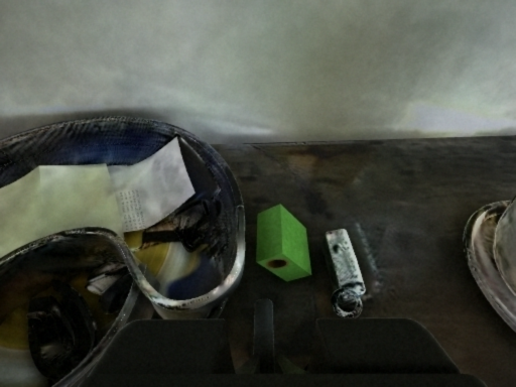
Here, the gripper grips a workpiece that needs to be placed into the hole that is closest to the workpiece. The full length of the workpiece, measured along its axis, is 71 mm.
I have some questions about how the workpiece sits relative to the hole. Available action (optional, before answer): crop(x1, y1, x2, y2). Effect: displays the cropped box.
crop(150, 170, 360, 380)
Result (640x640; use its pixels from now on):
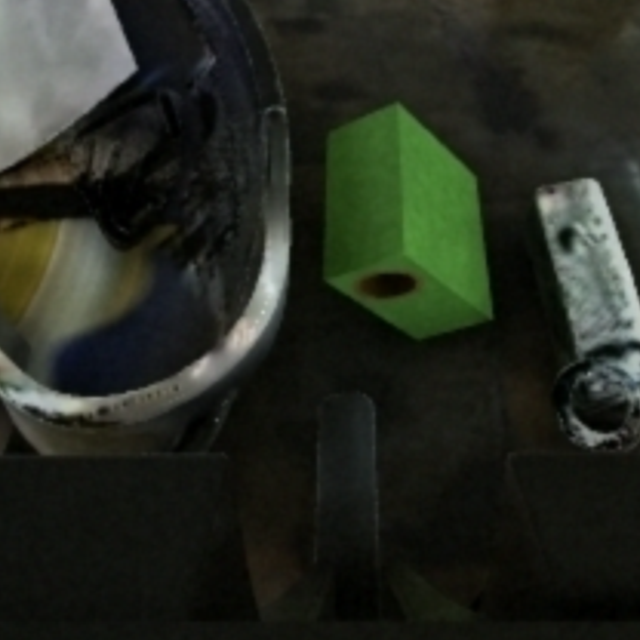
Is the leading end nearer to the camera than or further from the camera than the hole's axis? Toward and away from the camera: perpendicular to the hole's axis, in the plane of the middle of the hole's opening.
nearer
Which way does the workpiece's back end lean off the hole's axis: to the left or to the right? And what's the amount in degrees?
1° right
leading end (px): [346, 398]
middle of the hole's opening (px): [387, 285]
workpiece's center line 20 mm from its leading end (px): [346, 506]
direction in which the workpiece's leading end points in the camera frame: [0.01, -0.76, 0.64]
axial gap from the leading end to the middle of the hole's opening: 2.81 cm
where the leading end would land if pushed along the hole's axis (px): [347, 274]
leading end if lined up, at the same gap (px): [391, 407]
